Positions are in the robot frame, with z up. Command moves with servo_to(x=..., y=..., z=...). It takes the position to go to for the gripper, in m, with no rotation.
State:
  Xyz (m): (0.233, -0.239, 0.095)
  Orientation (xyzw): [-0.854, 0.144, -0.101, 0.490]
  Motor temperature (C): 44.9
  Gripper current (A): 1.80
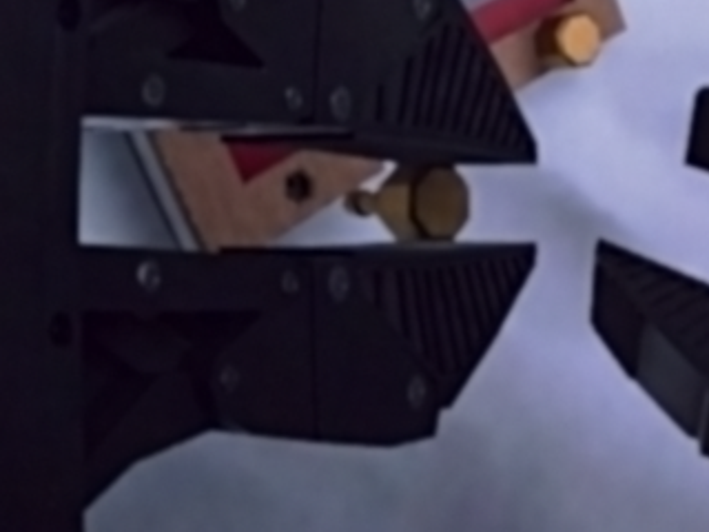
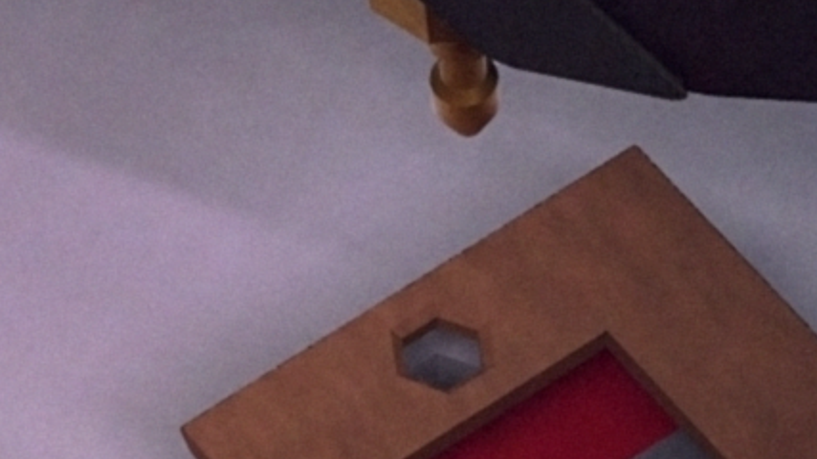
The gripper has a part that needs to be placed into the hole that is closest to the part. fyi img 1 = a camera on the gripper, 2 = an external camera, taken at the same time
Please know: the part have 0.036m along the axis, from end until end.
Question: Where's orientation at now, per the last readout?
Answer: [-0.854, 0.144, -0.101, 0.490]
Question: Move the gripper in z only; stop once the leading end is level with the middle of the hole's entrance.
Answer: servo_to(x=0.233, y=-0.239, z=0.065)
